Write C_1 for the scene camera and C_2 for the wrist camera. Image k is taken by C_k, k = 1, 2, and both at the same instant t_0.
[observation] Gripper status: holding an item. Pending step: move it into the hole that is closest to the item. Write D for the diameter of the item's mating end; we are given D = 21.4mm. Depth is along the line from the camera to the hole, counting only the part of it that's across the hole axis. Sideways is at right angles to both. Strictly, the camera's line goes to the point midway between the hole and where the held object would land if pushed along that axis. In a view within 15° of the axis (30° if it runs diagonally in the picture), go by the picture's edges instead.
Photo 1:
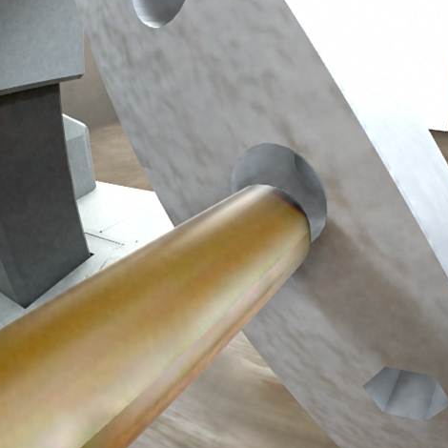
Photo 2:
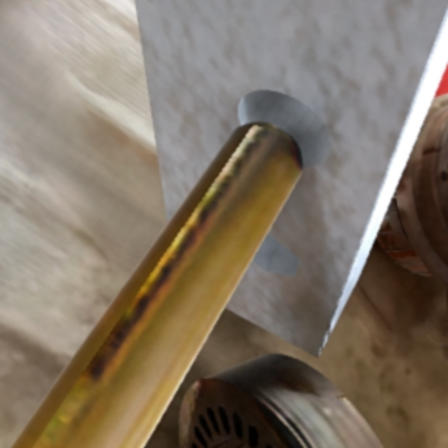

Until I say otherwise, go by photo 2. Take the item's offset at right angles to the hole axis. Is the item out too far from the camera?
Yes
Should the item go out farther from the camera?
No
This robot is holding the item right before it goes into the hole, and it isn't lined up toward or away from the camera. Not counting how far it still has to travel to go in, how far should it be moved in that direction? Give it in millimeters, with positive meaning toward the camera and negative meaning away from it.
+5.2 mm
